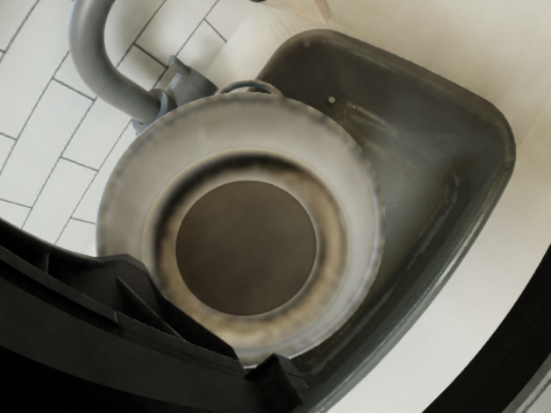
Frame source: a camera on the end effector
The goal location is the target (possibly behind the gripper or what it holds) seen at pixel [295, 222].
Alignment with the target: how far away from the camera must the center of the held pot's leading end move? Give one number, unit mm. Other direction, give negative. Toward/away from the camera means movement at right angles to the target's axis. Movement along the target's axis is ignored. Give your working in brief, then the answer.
Leading end at (245, 244), target at (295, 222)
Gap along the axis ≈ 23.5 mm
Pushed straight in, it lands at (263, 248)
Its miss has a component of 23.3 px away from the camera
Scale that way ≈ 1.55 px/mm
Offset = 23.3 / 1.55 = 15.0 mm
So: -15.0

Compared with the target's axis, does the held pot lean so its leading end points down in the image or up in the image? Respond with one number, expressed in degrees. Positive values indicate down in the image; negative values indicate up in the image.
16

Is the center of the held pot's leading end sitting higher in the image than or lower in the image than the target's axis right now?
Lower

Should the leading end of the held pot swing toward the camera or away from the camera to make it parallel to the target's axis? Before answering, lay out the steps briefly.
Leading end at (245, 244)
50 mm back along its center line: (235, 213)
If it were straight, that would be at (187, 233)
The difference has a component of 32.7 px toward the camera
At about 1.99 px/mm, that's 32.7 / 1.99 = 16.4 mm
Its rear end leans asin(16.4 / 50) = 19° that way, so its leading end points away from the camera
So: Toward

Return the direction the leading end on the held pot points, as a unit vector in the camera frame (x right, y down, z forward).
[0.16, 0.48, 0.86]
